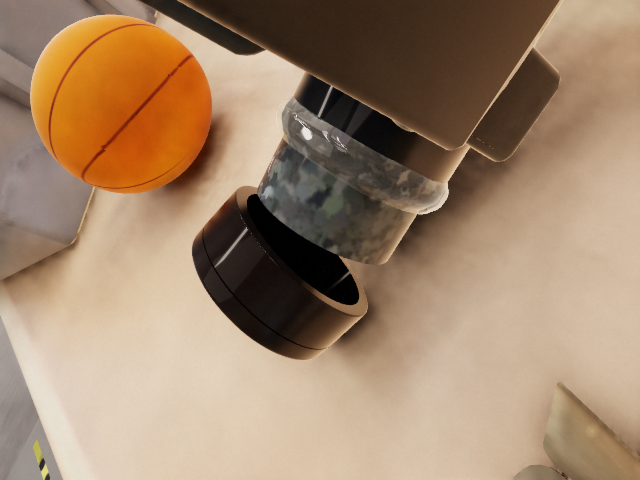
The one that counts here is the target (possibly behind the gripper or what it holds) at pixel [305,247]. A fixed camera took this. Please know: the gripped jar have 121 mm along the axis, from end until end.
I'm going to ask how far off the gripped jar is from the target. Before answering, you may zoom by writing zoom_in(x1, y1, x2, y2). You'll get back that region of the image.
zoom_in(140, 80, 450, 390)
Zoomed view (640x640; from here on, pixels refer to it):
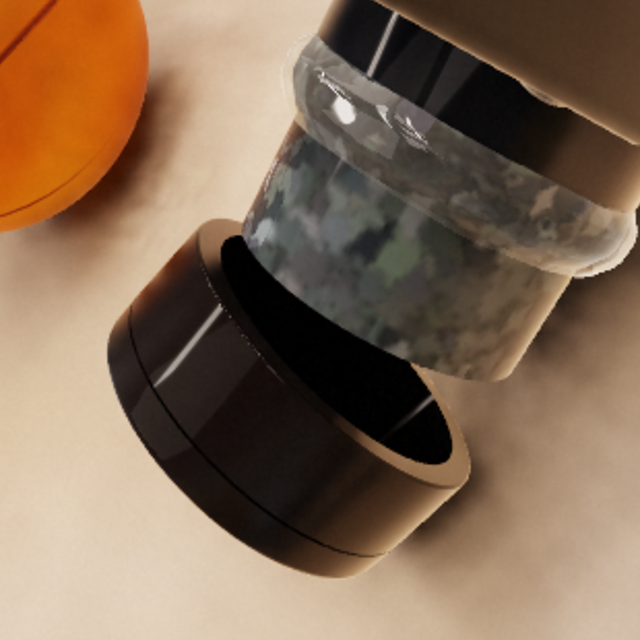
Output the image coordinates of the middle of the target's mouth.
(341, 345)
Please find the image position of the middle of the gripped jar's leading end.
(381, 290)
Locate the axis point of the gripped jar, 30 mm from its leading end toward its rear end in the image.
(493, 90)
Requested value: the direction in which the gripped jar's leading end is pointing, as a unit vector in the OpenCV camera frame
[-0.47, 0.82, 0.33]
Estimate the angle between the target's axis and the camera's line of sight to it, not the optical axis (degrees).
73°
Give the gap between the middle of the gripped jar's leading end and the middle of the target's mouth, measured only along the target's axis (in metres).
0.009 m
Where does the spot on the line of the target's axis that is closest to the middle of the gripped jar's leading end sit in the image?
(386, 299)
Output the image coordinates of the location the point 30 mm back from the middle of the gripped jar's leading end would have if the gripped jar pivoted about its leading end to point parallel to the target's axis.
(541, 127)
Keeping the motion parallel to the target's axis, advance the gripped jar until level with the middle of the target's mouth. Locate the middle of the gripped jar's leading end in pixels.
(336, 336)
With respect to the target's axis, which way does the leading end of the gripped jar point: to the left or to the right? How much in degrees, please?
Right, 14°
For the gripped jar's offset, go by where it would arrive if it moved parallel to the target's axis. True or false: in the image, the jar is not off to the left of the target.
False
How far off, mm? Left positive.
1 mm
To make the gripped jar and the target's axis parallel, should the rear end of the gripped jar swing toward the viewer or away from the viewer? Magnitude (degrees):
Away, 5°
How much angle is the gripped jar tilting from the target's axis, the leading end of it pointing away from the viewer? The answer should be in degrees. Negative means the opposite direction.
5
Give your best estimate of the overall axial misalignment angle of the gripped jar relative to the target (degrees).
15°
